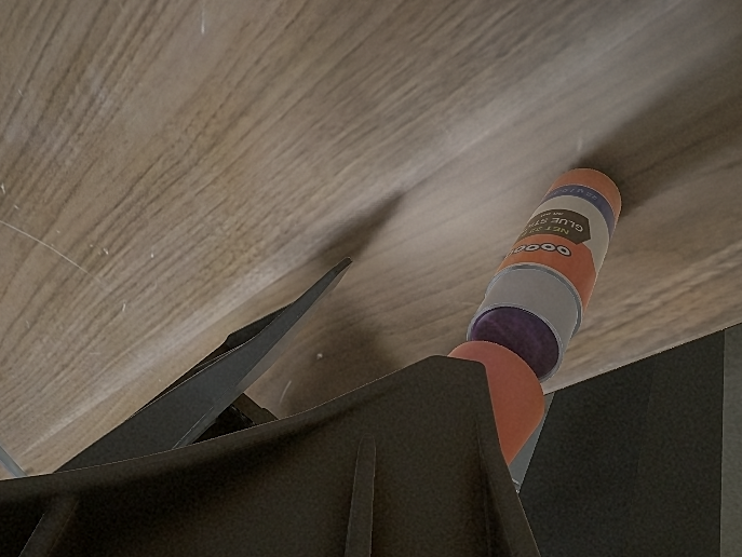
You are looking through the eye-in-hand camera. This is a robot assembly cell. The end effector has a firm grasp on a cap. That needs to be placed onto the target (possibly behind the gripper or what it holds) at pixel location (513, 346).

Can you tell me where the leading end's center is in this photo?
(492, 389)

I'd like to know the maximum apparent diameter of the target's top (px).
100

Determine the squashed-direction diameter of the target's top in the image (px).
78

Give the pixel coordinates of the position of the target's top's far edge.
(496, 380)

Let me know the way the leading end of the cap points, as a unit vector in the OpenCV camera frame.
[0.54, -0.39, 0.74]

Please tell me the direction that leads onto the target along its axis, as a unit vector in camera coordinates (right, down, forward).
[0.39, -0.46, 0.80]

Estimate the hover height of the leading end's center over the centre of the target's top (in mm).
9

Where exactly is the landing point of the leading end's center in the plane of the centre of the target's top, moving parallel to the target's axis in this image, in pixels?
(503, 368)

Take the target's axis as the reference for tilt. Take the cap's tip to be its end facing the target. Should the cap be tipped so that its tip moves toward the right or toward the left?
Its tip should move toward the left.

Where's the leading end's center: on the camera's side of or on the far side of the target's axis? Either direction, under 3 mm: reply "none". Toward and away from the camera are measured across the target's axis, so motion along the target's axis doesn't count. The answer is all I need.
far side

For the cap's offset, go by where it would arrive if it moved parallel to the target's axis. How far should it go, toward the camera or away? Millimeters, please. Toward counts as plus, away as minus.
+8 mm
